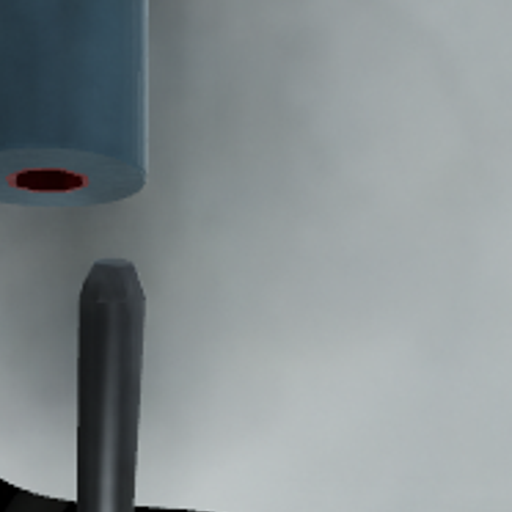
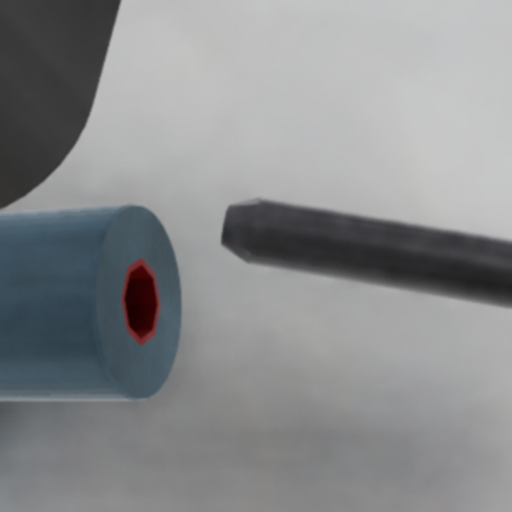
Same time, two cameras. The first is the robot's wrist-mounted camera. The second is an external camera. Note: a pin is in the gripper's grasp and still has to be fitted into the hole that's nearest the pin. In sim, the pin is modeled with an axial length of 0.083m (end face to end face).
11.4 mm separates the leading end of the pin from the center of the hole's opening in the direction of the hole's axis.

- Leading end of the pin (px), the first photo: (113, 261)
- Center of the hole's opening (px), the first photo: (47, 181)
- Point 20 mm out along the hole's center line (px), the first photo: (42, 333)
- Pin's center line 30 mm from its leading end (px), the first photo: (106, 476)
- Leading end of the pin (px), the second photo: (223, 225)
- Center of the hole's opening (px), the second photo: (141, 301)
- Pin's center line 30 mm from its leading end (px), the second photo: (461, 265)
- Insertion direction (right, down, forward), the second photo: [-0.90, 0.05, 0.42]
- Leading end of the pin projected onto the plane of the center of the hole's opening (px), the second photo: (142, 229)
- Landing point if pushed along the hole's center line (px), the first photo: (115, 173)

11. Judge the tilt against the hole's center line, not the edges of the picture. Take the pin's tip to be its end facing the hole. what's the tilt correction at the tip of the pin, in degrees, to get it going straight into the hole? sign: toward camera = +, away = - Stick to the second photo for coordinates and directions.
-21°

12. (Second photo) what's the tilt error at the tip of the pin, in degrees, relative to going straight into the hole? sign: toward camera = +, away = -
+21°

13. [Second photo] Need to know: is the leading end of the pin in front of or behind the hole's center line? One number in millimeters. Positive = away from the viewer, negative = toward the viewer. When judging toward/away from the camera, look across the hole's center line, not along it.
+1.3

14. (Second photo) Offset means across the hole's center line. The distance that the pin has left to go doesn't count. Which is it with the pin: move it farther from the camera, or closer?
Move it closer to the camera, 1.3 mm.

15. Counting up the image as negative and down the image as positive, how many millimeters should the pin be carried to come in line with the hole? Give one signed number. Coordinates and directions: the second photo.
+9.3 mm
